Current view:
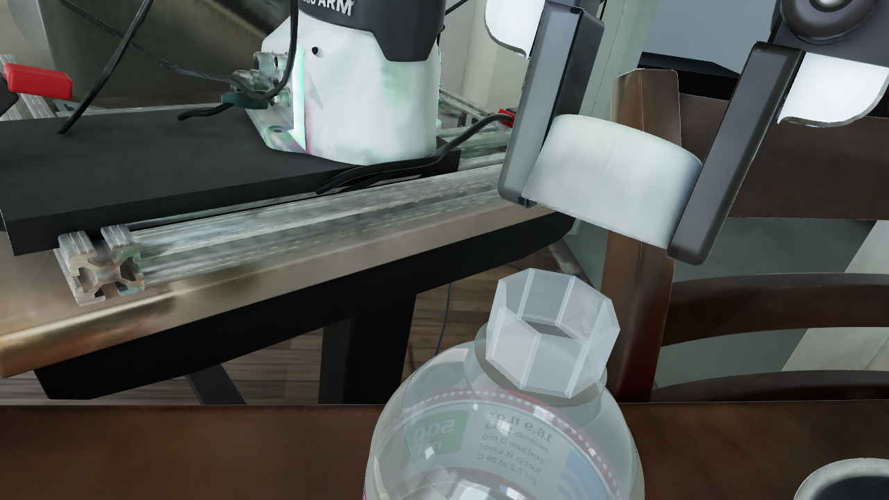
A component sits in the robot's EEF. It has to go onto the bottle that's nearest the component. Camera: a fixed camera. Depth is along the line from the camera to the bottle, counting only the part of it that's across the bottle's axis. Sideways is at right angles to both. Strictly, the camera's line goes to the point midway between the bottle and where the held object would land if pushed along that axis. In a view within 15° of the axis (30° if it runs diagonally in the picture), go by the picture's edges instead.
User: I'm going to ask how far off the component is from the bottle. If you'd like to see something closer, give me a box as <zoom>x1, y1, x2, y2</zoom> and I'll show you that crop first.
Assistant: <zoom>440, 80, 810, 450</zoom>
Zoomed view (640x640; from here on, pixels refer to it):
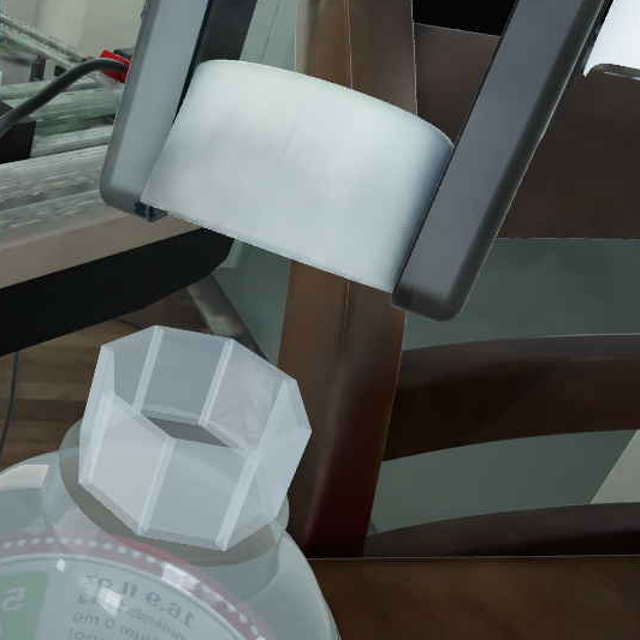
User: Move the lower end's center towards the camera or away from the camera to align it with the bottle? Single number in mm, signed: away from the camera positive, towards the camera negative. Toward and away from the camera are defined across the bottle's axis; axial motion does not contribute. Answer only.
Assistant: -9.3
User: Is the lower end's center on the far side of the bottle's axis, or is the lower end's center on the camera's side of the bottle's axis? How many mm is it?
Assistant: 9.3 mm to the far side
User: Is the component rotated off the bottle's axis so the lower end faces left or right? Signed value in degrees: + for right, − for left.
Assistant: -3
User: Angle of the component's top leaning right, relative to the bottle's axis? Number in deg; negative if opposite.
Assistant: 3
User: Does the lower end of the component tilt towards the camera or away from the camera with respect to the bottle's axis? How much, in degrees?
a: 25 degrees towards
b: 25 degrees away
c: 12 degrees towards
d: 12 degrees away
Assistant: a
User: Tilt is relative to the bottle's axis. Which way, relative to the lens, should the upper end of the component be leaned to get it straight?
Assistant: Toward the lens
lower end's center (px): (264, 247)
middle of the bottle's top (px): (203, 387)
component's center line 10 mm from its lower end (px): (298, 162)
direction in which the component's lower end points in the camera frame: [-0.34, 0.93, 0.12]
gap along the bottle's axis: 14.2 mm
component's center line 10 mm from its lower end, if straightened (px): (292, 165)
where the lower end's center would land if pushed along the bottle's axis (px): (229, 350)
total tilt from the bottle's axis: 25 degrees
